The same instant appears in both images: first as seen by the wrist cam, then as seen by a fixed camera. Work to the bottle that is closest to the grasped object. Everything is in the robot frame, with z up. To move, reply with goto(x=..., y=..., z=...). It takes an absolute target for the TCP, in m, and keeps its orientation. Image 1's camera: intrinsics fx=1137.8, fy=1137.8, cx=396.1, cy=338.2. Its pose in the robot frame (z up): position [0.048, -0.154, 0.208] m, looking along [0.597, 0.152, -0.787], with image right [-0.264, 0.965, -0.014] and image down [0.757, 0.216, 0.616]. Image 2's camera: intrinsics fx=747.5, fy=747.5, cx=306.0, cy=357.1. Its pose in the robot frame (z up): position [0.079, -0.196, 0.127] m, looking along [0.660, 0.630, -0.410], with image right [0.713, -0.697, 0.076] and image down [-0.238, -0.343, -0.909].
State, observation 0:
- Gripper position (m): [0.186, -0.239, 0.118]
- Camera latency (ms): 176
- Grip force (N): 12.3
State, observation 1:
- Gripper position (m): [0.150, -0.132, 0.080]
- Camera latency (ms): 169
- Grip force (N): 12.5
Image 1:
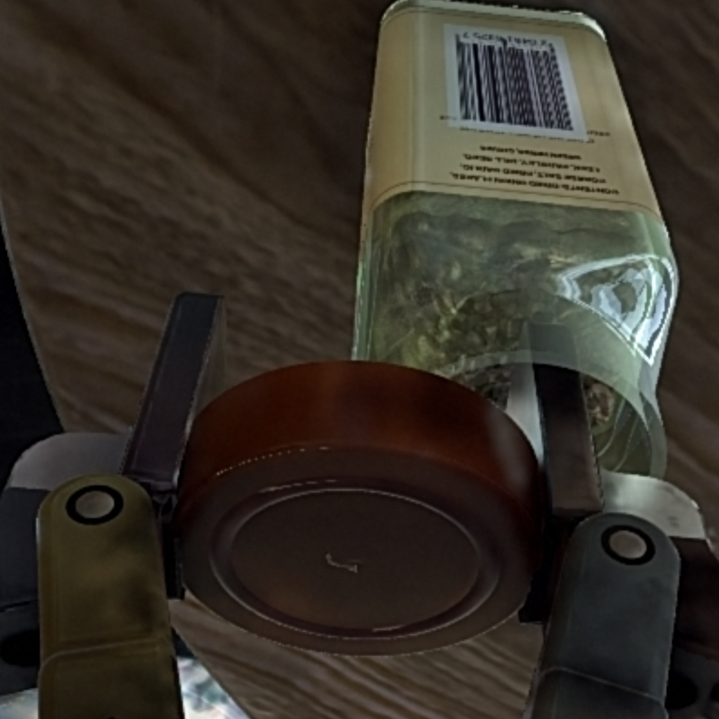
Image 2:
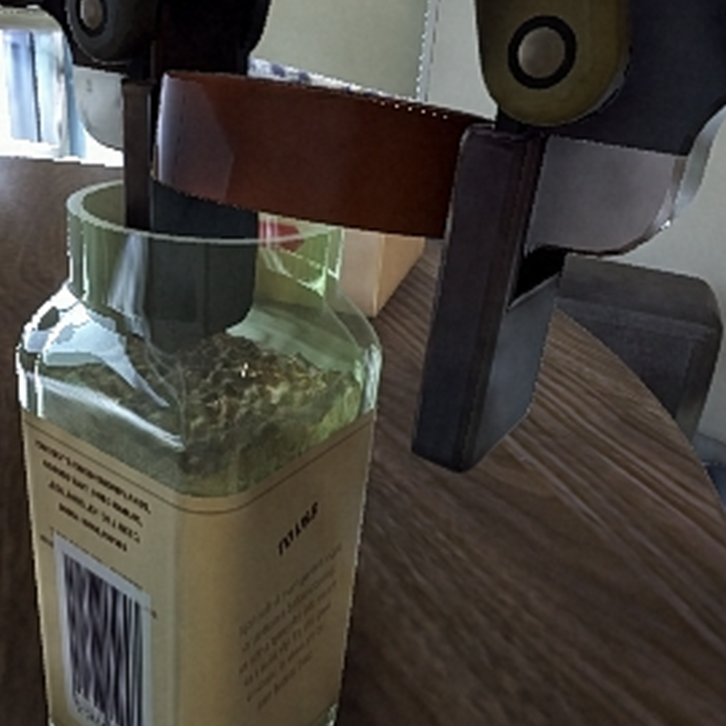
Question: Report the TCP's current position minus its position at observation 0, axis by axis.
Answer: [-0.036, 0.107, -0.038]
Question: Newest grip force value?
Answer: 12.5 N
